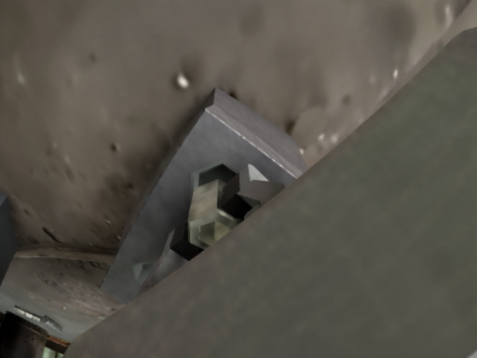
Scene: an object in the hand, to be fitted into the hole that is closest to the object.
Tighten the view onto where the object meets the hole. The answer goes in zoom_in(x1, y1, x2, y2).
zoom_in(170, 150, 280, 260)
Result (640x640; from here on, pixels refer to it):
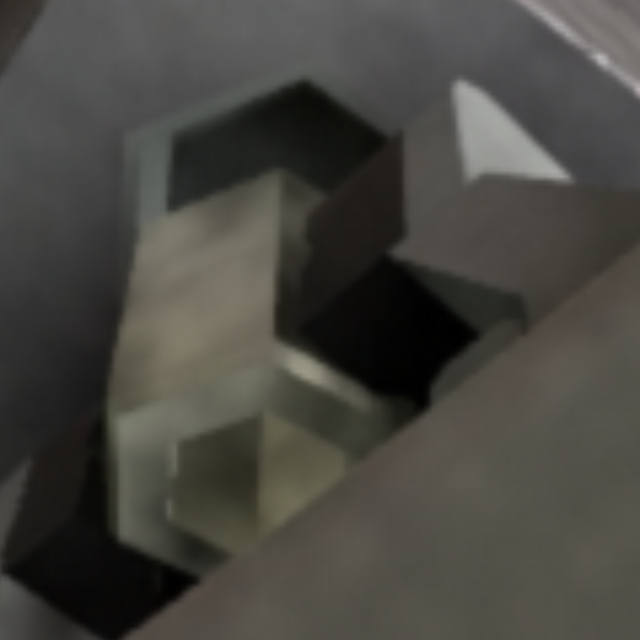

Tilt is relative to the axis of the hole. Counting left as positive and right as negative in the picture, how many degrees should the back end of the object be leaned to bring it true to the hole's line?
7°

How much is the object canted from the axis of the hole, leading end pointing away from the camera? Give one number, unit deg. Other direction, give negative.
-6

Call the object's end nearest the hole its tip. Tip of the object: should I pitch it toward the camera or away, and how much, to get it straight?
Away, 6°

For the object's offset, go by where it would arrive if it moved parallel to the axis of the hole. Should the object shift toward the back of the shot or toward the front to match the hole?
Toward the front

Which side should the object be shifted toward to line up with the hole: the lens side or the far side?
the lens side

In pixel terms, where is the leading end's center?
(270, 300)

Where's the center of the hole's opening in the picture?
(286, 248)

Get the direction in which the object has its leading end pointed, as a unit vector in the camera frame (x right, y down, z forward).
[-0.05, -0.49, 0.87]

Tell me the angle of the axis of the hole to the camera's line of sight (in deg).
26°

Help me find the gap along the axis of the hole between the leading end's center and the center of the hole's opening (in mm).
2.9 mm

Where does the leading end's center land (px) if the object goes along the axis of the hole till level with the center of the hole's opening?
(275, 283)

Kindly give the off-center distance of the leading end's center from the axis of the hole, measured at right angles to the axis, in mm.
3.3 mm
